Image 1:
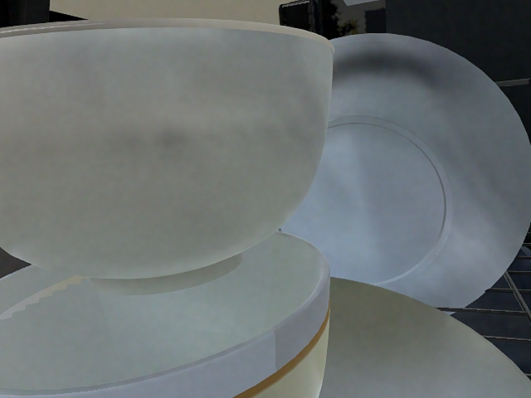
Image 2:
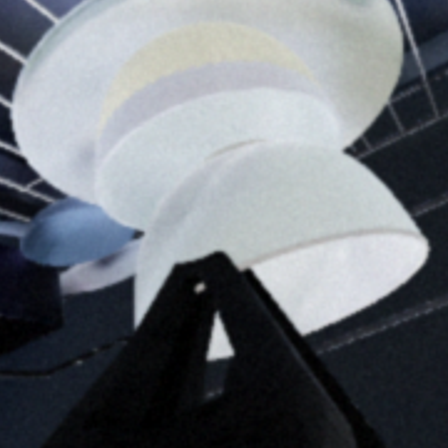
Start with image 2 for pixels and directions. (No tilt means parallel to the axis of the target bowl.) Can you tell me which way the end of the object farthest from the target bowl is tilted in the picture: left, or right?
Right
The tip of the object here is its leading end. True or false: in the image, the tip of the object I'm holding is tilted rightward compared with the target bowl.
False
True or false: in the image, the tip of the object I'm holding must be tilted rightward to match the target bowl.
True
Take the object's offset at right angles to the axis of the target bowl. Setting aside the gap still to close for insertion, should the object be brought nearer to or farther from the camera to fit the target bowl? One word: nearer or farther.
nearer
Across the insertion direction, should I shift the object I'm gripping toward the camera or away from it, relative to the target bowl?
I should shift it toward the camera.
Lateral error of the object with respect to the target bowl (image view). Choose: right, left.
Right
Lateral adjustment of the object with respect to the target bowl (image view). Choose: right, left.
Left
